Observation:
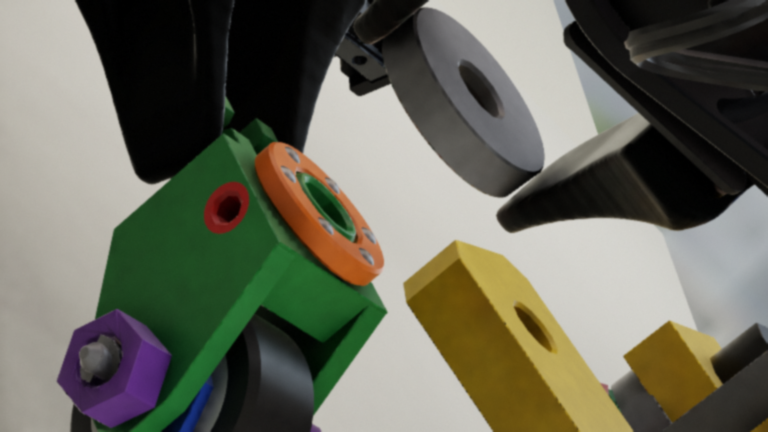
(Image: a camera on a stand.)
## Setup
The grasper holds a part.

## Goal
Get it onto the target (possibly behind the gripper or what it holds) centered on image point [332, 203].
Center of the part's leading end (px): [446, 114]
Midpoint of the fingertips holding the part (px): [459, 103]
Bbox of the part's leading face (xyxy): [380, 32, 511, 199]
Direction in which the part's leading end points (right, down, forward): [-0.75, 0.55, 0.35]
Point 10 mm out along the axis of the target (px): [363, 176]
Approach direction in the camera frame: [-0.74, 0.63, 0.22]
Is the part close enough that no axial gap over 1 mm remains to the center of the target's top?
No
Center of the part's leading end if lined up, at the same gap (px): [443, 108]
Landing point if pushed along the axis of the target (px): [335, 209]
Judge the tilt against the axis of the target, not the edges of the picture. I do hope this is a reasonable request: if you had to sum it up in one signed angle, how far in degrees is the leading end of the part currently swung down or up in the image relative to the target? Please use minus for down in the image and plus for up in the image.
+4°
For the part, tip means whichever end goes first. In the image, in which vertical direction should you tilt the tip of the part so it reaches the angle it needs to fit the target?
Down
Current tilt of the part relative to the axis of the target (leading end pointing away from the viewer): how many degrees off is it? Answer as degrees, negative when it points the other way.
8
